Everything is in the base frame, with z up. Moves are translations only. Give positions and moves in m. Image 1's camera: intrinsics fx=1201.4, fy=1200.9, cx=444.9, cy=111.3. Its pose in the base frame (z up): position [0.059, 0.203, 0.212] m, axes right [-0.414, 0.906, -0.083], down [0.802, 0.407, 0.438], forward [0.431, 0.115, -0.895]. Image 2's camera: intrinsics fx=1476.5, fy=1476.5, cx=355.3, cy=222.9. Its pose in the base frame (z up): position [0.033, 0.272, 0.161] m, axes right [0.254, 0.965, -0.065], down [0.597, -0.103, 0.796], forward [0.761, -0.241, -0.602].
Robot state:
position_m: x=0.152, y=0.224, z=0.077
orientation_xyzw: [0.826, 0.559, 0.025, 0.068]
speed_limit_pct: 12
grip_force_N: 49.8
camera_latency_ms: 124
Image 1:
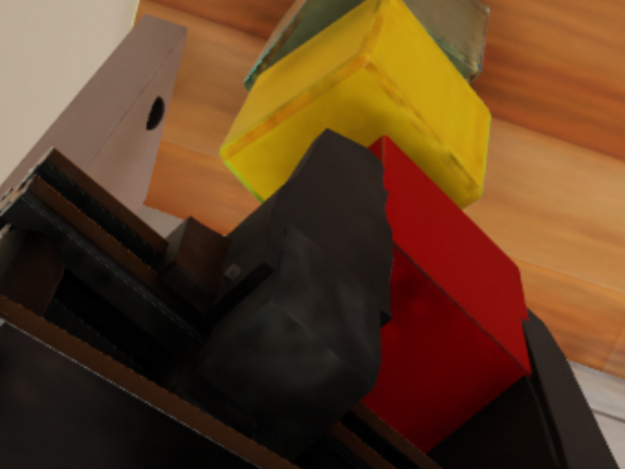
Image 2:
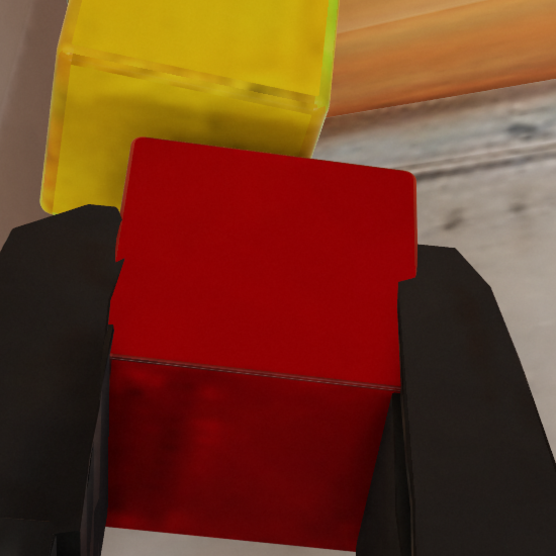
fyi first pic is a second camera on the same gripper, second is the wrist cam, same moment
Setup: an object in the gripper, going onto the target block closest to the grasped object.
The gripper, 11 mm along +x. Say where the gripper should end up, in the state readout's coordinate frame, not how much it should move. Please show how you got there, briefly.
Now at x=0.152, y=0.224, z=0.077
Move by x=0.011, y=0.000, z=0.000
x: 0.152 + 0.011 = 0.163
y: 0.224 + 0.000 = 0.224
z: 0.077 + 0.000 = 0.077
So: x=0.163, y=0.224, z=0.077
